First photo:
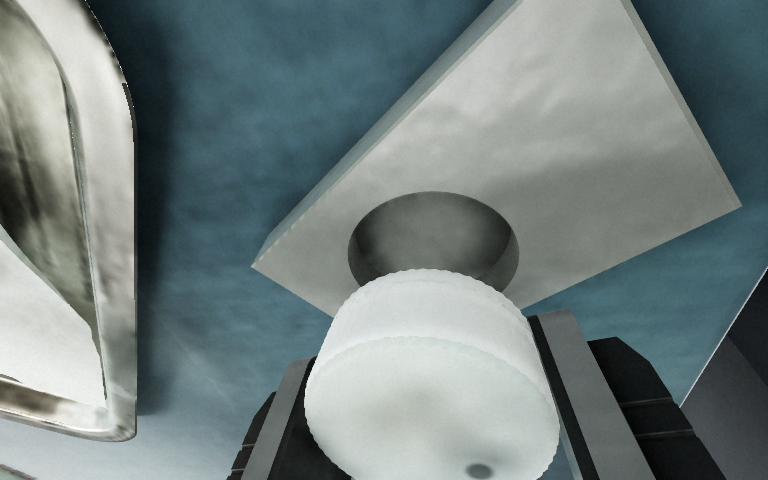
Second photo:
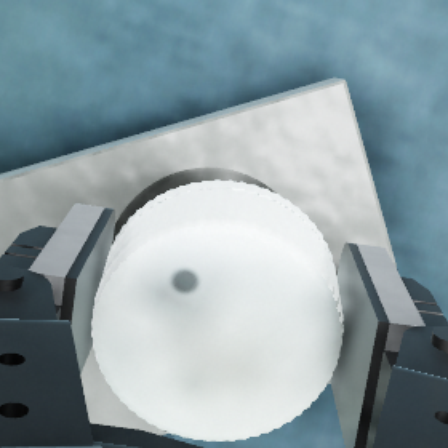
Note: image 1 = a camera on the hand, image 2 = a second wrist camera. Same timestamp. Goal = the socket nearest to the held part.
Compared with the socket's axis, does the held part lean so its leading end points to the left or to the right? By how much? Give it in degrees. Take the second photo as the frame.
Right, 4 deg
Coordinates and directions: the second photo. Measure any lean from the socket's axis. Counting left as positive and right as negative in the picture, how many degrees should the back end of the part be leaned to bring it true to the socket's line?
-4°
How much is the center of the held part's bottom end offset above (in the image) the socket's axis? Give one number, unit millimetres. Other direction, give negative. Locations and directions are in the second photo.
2.7
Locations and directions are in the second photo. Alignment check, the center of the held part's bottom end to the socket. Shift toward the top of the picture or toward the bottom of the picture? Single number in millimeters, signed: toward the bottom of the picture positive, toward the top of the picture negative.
2.7
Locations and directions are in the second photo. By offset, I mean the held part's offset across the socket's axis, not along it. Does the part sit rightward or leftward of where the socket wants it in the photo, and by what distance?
Rightward, 1.8 mm
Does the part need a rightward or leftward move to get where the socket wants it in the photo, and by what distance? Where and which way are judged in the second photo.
Leftward, 1.8 mm
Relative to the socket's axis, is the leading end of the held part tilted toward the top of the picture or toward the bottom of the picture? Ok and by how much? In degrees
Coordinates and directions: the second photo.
Up, 14 deg
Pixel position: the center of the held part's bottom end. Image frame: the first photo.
(429,354)
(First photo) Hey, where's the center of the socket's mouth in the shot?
(430,263)
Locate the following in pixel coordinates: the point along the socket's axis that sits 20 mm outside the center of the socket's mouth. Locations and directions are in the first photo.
(431,331)
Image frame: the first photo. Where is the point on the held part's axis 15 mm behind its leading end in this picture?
(424,420)
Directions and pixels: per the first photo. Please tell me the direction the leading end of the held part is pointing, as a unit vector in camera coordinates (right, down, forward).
[0.16, -0.44, 0.88]
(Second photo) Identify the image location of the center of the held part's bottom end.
(220,285)
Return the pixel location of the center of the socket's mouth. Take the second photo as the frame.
(207,269)
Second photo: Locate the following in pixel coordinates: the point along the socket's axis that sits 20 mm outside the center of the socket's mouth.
(209,295)
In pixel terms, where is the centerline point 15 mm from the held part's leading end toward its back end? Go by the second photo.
(217,330)
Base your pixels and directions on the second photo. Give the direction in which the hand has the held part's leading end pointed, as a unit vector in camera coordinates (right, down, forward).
[-0.01, -0.32, 0.95]
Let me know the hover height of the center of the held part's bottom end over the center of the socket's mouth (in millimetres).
23.3 mm
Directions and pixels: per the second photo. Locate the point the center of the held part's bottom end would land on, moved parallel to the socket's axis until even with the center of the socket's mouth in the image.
(216,255)
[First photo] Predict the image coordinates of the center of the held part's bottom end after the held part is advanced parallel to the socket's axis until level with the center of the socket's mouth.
(429,272)
